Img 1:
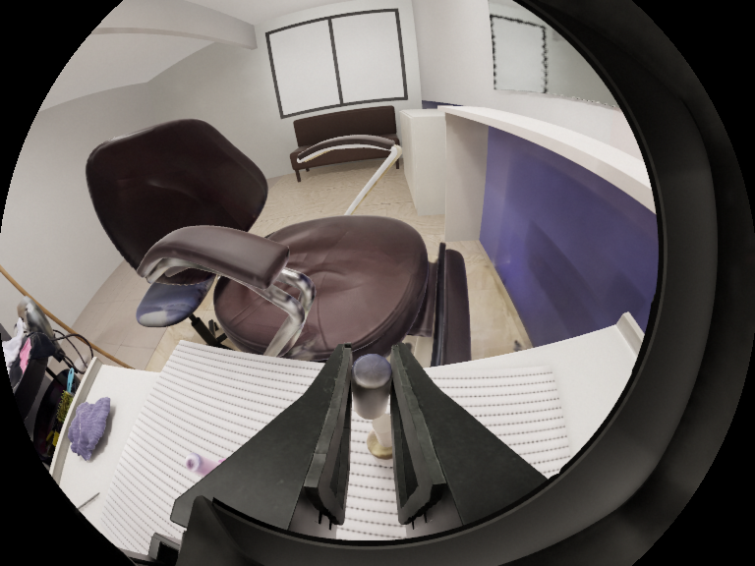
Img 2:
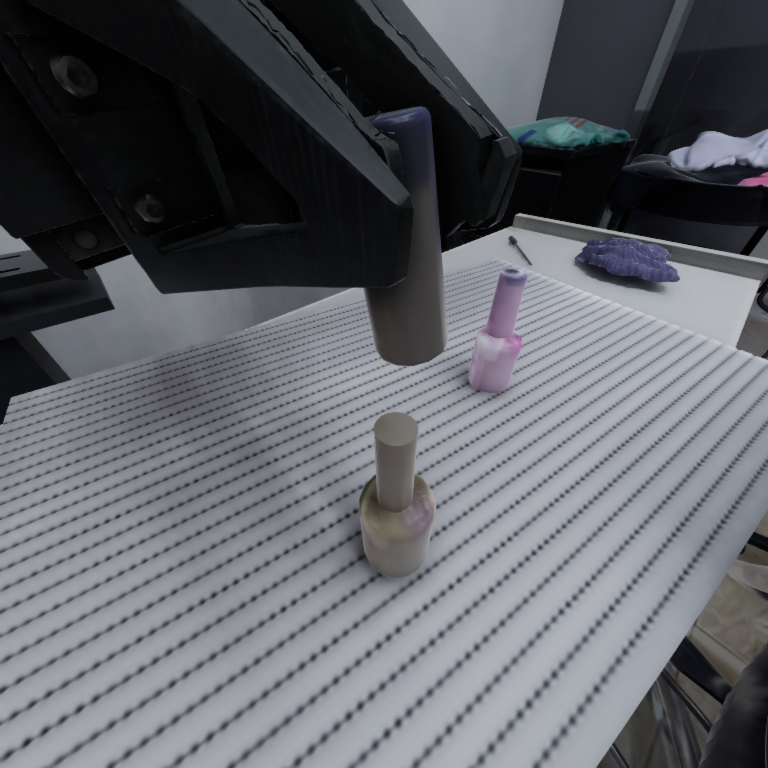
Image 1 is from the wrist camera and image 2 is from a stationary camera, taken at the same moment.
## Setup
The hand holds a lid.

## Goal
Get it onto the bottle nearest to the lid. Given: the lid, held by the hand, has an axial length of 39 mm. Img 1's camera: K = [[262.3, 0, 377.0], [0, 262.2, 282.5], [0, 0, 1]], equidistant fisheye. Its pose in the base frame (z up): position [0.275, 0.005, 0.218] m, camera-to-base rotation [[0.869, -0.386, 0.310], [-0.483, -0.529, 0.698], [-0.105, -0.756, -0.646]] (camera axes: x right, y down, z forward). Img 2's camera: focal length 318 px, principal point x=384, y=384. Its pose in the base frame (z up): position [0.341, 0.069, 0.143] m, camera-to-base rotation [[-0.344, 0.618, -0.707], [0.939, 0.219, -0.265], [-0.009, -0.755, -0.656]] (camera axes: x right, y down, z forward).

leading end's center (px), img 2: x=412, y=345
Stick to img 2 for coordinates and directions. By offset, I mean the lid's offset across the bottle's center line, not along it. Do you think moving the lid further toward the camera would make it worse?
No
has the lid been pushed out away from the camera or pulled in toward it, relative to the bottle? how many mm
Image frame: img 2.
pushed out away from the camera, 1.9 mm
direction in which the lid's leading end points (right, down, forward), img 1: [-0.03, 0.70, 0.71]
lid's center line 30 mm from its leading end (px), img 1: x=371, y=379
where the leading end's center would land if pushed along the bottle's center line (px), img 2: x=407, y=423
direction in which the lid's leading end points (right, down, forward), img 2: [0.17, 0.73, 0.66]
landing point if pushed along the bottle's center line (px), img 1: x=376, y=421
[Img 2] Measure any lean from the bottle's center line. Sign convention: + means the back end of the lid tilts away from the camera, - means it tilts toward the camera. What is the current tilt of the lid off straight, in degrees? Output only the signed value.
-2
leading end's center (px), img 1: x=370, y=404
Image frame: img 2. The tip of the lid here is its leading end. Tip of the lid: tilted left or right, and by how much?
Right by 9°
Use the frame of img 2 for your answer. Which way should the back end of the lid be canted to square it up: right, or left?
It should be canted right.
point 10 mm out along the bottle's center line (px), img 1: x=381, y=416
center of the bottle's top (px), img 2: x=396, y=428
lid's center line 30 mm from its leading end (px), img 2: x=389, y=187
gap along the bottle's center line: 25.1 mm
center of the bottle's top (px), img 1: x=382, y=422
